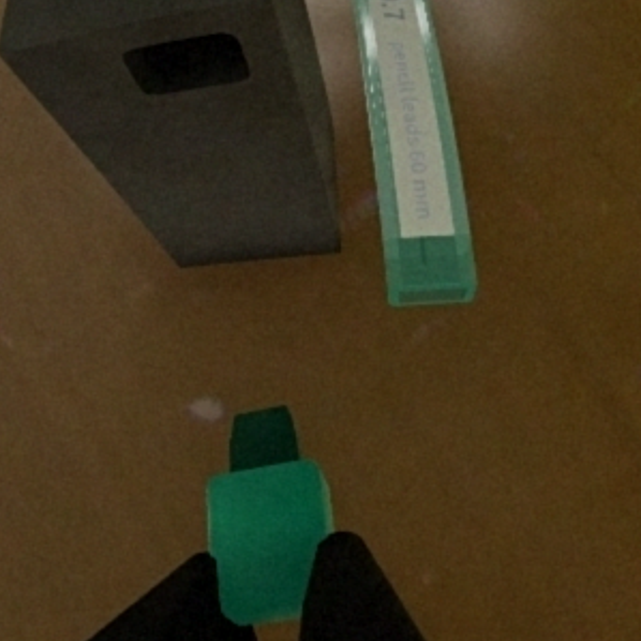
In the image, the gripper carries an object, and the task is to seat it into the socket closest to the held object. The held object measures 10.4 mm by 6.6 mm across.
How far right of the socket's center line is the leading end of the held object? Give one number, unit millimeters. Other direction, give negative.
7.8
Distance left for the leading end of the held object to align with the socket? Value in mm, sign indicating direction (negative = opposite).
7.8
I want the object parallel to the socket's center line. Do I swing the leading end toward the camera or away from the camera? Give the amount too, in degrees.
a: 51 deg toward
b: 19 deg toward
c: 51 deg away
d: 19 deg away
b
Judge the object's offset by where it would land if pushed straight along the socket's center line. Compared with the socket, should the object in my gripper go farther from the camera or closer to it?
It should go closer to the camera.
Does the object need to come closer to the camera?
Yes.
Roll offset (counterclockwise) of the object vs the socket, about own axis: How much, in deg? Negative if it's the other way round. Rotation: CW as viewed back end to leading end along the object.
3
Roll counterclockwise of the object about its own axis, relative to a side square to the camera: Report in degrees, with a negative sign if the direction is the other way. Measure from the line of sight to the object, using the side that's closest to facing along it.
13
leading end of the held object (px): (262, 415)
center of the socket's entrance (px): (187, 65)
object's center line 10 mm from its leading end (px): (270, 512)
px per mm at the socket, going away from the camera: 5.3
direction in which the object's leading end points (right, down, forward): [-0.07, -0.89, 0.44]
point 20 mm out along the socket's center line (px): (182, 221)
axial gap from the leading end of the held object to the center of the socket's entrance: 39.6 mm
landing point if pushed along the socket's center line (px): (256, 74)
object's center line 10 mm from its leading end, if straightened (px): (264, 520)
